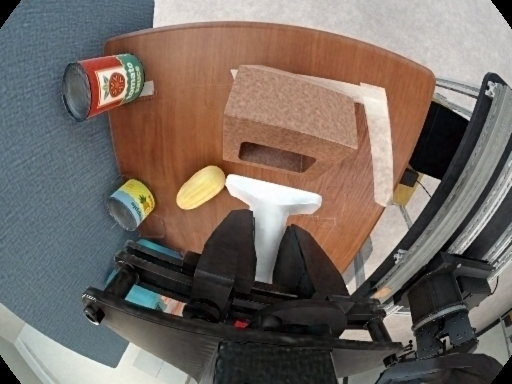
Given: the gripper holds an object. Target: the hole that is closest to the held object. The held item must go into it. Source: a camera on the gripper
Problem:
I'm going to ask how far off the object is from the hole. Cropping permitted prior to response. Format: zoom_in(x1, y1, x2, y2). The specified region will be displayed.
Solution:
zoom_in(150, 0, 420, 270)
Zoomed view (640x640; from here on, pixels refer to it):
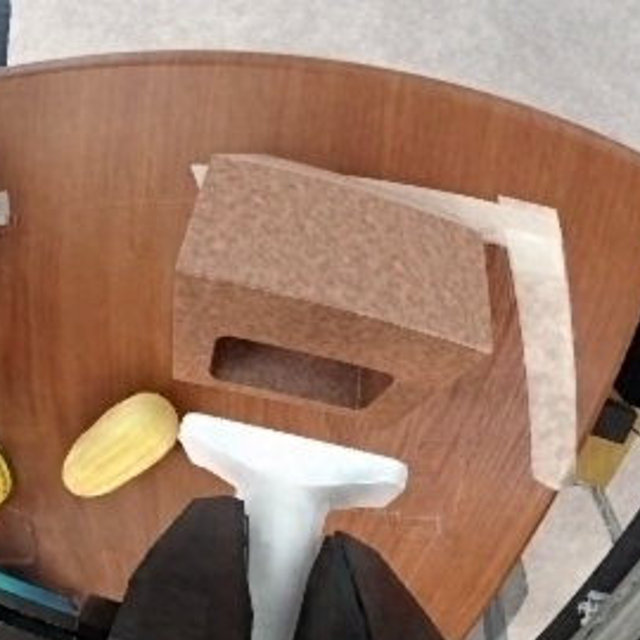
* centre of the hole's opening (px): [298, 376]
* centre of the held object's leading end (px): [293, 453]
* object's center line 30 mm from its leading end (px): [261, 585]
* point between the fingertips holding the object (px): [269, 557]
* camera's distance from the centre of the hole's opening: 14.9 cm
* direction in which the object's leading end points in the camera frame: [0.25, -0.93, 0.27]
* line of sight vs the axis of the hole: 64.3°
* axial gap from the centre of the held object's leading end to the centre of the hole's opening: 33 mm
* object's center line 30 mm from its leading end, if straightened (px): [273, 587]
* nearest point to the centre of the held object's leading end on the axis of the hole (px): [282, 481]
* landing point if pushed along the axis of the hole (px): [311, 327]

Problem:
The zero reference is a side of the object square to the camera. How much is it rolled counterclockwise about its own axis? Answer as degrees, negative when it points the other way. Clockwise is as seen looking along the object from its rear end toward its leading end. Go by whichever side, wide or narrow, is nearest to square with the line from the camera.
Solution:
1.3

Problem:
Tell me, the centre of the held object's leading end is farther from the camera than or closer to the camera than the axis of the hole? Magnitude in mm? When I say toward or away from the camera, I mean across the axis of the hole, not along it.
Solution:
closer, 29 mm

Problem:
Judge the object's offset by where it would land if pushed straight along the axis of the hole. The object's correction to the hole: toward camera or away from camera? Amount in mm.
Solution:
Away from camera, 29 mm.

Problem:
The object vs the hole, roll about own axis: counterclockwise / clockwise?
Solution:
counterclockwise

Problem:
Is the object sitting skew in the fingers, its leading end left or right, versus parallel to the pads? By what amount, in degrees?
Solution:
left, 0.6°

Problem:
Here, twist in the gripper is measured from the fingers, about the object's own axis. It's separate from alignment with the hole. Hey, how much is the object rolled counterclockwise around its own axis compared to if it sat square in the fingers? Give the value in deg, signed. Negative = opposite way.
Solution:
12.0
